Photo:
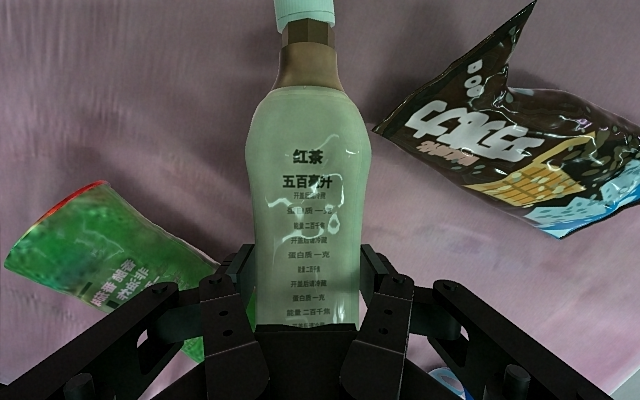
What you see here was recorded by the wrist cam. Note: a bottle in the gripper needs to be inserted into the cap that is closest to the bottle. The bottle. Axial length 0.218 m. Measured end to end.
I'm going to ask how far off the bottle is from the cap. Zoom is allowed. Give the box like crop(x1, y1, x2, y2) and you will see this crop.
crop(190, 0, 420, 230)
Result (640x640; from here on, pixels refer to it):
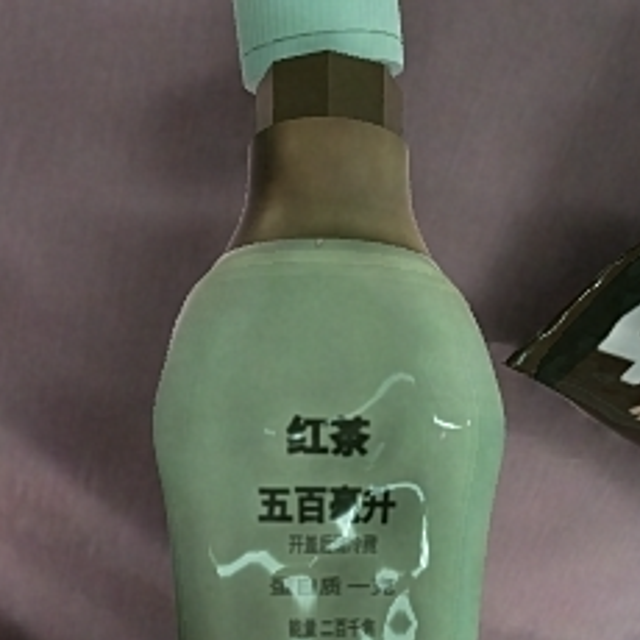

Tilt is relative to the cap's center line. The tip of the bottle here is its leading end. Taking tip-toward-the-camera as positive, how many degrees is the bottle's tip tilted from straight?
-16 degrees

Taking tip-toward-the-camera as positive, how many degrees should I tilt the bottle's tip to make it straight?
16 degrees

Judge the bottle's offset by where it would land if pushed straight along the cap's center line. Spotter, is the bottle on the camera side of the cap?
Yes

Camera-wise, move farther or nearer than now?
Farther

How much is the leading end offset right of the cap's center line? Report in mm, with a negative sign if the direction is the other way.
+0.8

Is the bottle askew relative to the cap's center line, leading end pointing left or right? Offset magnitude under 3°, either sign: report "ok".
right

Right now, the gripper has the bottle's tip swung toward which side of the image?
Right
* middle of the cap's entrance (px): (324, 79)
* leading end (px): (329, 89)
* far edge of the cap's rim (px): (325, 93)
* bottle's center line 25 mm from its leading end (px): (328, 237)
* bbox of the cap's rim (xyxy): [255, 61, 393, 95]
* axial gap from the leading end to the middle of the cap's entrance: 4.7 mm
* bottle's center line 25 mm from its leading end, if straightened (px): (346, 242)
